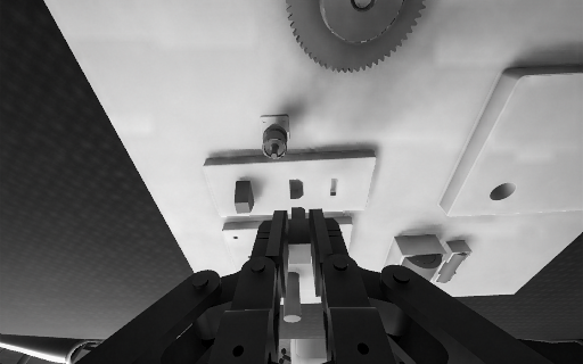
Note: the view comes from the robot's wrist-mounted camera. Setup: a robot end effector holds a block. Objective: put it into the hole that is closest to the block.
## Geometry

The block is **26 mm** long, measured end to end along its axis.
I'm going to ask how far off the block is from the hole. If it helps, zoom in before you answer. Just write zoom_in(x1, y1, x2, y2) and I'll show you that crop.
zoom_in(230, 150, 370, 290)
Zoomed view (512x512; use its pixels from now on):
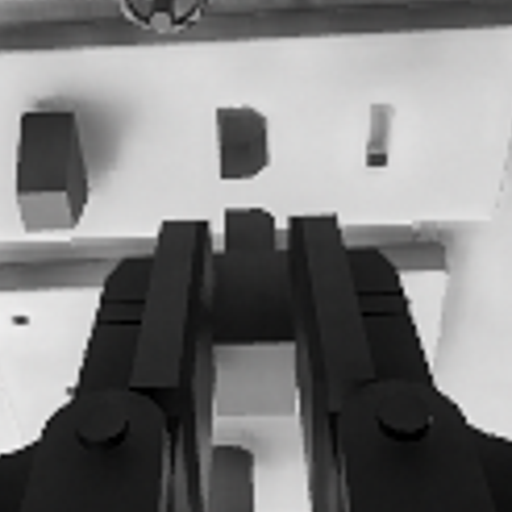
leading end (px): (250, 239)
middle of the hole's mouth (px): (243, 143)
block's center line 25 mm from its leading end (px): (254, 375)
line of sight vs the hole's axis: 40°
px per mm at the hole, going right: 5.0
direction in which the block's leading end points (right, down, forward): [0.00, -0.70, 0.72]
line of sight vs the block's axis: 52°
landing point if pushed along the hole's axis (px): (243, 128)
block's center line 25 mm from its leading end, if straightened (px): (258, 365)
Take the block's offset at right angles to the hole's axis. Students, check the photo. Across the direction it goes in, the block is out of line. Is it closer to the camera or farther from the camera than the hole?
Closer
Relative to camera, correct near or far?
Far
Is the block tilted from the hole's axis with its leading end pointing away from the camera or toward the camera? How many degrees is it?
toward, 6°
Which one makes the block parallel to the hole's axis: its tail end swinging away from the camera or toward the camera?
toward
